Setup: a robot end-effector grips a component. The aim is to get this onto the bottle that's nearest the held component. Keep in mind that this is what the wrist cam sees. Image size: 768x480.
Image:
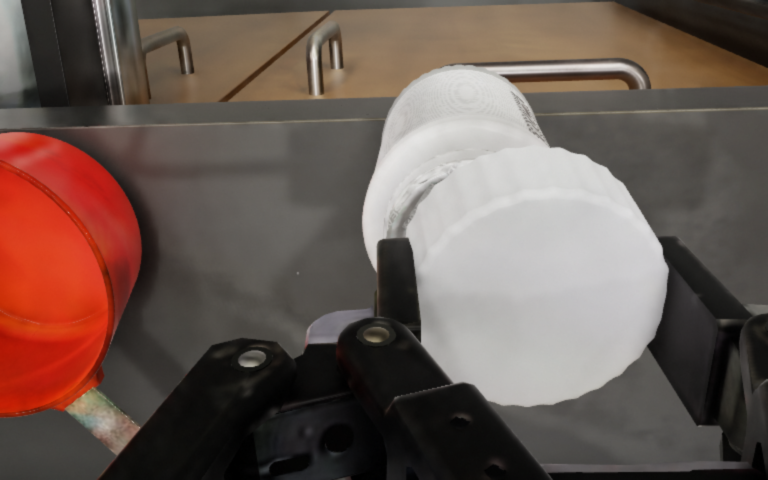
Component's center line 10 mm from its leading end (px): (530, 282)
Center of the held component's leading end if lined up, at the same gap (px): (474, 269)
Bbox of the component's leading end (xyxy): [400, 145, 641, 354]
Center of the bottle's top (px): (471, 247)
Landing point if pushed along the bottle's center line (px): (515, 236)
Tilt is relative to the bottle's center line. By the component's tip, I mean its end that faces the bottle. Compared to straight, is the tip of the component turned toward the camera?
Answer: Yes
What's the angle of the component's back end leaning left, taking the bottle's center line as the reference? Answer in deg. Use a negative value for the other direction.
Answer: -4
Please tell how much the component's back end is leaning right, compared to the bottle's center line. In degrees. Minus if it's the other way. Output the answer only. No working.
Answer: 4
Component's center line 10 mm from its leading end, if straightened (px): (526, 276)
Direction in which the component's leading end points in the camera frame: [-0.04, -0.49, 0.87]
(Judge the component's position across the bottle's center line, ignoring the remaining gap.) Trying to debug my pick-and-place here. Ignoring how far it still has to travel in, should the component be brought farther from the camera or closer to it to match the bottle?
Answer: Farther
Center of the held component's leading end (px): (521, 257)
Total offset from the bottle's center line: 10.2 mm
